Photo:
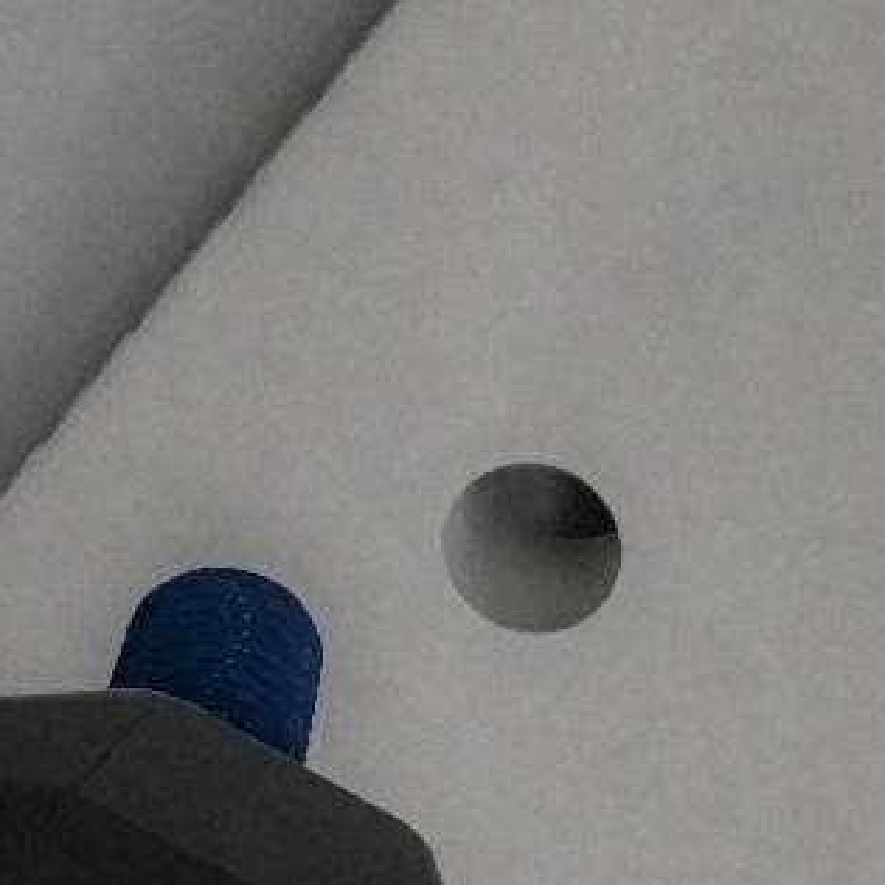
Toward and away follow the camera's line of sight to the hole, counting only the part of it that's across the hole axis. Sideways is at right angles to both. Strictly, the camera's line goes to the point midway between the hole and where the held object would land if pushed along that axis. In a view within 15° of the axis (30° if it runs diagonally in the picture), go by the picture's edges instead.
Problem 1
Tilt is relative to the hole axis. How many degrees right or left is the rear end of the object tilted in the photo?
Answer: 10.5° right.
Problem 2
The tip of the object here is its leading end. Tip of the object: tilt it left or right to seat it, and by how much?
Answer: Right by 10.5°
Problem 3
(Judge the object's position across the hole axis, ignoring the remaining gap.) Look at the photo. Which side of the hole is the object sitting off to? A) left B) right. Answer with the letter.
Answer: A
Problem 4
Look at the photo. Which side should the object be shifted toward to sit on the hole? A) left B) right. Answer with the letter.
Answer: B
